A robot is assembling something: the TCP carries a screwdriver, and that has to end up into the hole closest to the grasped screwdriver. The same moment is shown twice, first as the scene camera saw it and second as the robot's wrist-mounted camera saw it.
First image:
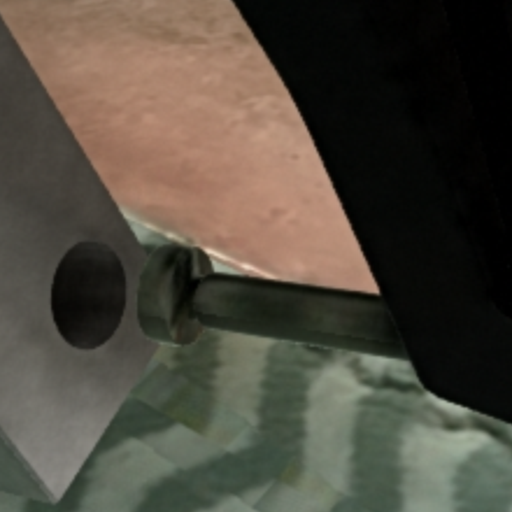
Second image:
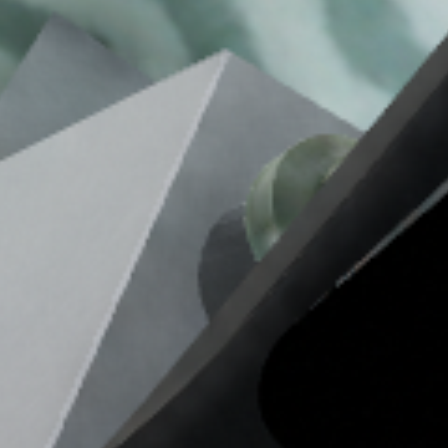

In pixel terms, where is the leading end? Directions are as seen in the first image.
(156, 291)
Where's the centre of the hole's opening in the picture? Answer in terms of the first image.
(89, 294)
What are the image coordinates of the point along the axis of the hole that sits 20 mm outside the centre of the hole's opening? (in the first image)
(247, 309)
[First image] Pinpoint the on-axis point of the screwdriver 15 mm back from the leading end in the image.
(291, 312)
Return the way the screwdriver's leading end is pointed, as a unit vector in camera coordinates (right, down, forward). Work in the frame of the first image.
[-0.83, -0.12, 0.55]
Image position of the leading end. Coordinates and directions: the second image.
(312, 231)
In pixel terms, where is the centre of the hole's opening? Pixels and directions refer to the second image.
(279, 278)
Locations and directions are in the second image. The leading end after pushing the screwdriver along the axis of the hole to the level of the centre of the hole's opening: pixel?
(258, 247)
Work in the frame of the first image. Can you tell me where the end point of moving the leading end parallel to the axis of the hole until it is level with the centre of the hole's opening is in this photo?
(105, 287)
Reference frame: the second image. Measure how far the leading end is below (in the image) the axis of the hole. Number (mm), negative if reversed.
-2.4
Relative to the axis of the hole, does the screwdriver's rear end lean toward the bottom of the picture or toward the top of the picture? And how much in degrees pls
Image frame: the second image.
9° up
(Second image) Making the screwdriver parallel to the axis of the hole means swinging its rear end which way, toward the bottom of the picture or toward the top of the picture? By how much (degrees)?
9° down
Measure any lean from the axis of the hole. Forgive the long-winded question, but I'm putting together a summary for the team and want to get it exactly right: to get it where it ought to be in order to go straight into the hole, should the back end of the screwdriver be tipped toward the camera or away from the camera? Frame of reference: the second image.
Toward
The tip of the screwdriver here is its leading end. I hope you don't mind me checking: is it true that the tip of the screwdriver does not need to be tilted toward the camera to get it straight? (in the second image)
Yes
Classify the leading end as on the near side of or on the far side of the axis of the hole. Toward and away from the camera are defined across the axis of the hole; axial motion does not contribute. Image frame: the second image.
near side
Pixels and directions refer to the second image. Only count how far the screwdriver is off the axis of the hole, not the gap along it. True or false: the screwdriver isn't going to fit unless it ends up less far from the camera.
False
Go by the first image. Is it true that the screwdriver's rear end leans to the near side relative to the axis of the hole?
no
